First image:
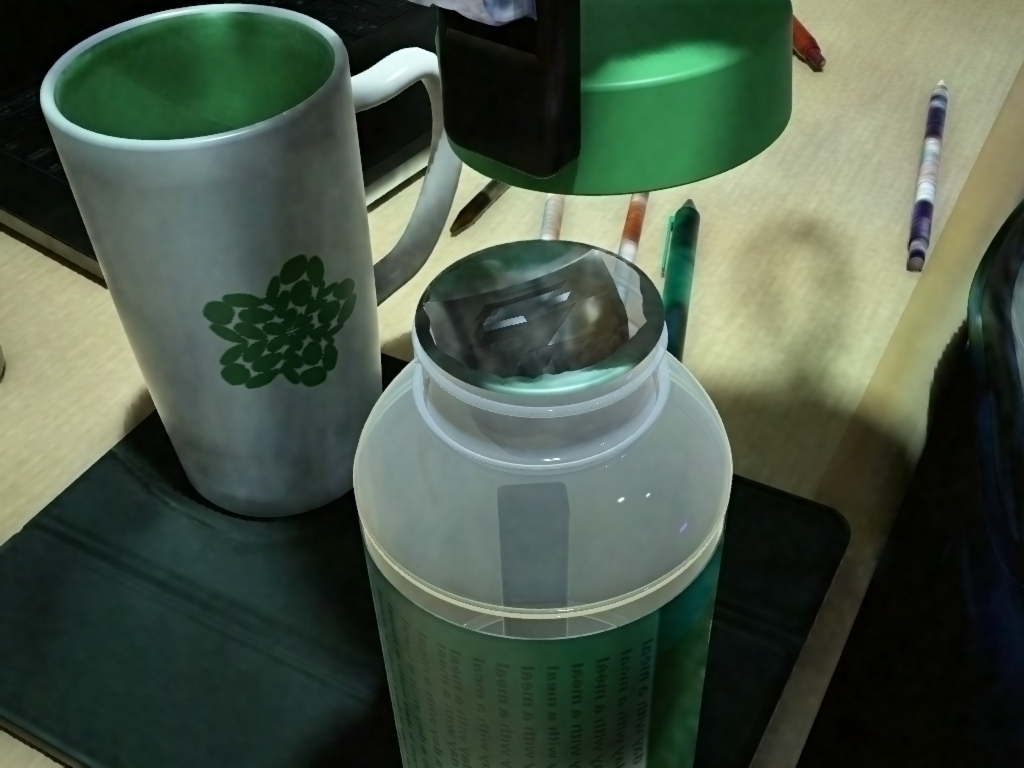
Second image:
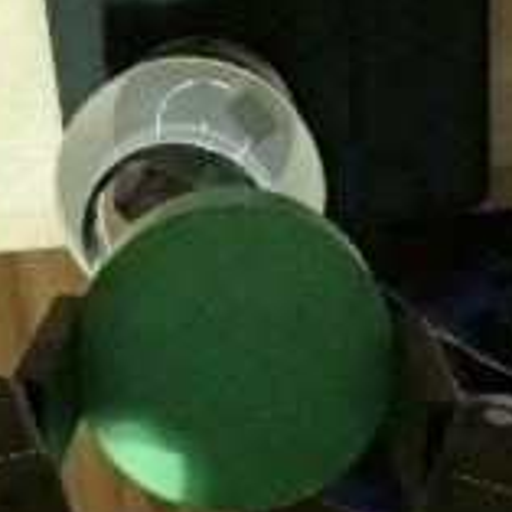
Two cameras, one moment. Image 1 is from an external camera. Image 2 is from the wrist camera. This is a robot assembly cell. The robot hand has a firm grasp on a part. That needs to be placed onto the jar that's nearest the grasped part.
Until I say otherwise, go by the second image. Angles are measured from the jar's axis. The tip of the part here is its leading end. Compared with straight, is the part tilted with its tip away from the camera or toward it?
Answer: It's tilted with its tip away from the camera.

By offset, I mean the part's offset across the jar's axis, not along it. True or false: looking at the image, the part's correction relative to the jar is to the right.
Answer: False

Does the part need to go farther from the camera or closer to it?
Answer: Closer to the camera, by 6.1 mm.

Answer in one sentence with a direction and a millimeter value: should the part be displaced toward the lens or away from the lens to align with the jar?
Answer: It should be displaced 6.1 mm toward the lens.
